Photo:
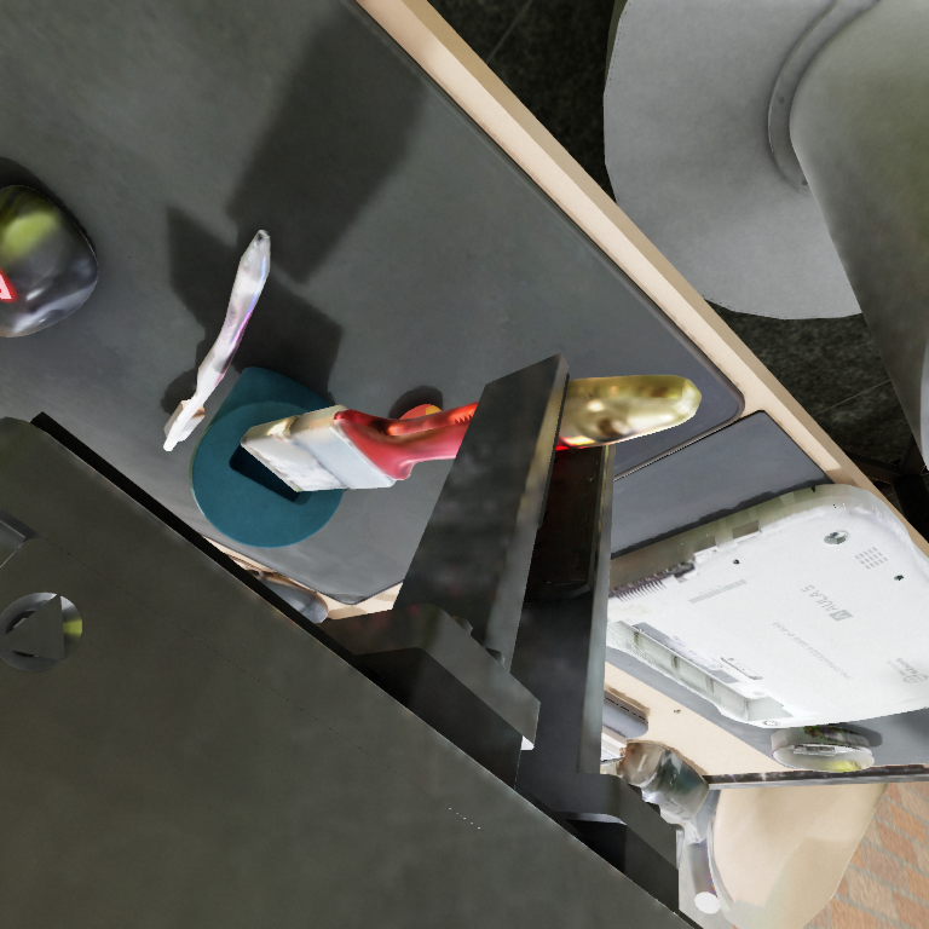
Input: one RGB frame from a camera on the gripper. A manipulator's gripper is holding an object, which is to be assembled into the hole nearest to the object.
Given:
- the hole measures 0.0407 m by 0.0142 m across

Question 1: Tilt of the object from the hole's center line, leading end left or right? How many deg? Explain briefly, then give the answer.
Leading end at (273, 460)
50 mm back along its center line: (332, 450)
If it were straight, that would be at (294, 459)
The difference has a component of 38.8 px right
At about 2.56 px/mm, that's 38.8 / 2.56 = 15.2 mm
Its tail end leans asin(15.2 / 50) = 18° that way, so its leading end points left
So: 18° left
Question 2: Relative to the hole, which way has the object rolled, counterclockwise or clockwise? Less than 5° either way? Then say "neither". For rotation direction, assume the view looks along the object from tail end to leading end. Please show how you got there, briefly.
Across its leading end, its midline runs from (243, 434) to (301, 484)
Matched to the hole, that would run from (240, 439) to (303, 480)
So it's rolled about 8° clockwise
So: clockwise
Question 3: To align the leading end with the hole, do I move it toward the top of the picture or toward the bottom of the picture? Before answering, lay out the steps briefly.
Leading end at (273, 460), hole at (273, 474)
Gap along the axis ≈ 7.1 mm
Pushed straight in, it lands at (270, 460)
Its miss has a component of 13.9 px toward the top of the picture
Scale that way ≈ 2.11 px/mm
Offset = 13.9 / 2.11 = 6.6 mm
So: down
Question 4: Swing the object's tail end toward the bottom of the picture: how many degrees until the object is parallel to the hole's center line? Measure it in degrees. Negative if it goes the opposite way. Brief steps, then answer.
Leading end at (273, 460)
50 mm back along its center line: (332, 450)
If it were straight, that would be at (294, 459)
The difference has a component of 9.0 px toward the top of the picture
At about 2.54 px/mm, that's 9.0 / 2.54 = 3.5 mm
Its tail end leans asin(3.5 / 50) = 4° that way, so its leading end points toward the bottom of the picture
So: 4
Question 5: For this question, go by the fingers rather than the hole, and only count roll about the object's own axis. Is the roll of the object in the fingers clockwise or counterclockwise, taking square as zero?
counterclockwise
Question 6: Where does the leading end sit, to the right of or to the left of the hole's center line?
left
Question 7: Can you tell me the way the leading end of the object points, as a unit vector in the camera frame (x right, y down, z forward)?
[-0.71, 0.07, 0.70]
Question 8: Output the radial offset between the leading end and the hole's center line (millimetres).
6.7
